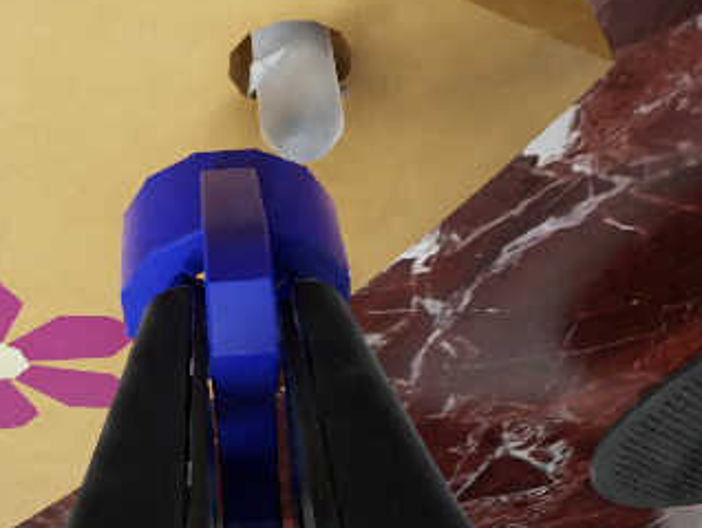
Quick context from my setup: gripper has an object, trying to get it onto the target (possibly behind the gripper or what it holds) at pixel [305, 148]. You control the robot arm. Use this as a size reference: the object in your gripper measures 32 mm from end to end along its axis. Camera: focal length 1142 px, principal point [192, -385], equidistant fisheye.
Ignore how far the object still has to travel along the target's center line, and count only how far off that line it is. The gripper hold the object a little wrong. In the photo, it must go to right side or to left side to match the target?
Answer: Right side
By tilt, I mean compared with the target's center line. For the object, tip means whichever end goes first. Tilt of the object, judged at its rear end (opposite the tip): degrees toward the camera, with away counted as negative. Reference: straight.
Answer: 13°
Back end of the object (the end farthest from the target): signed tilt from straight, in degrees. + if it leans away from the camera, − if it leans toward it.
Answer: -13°
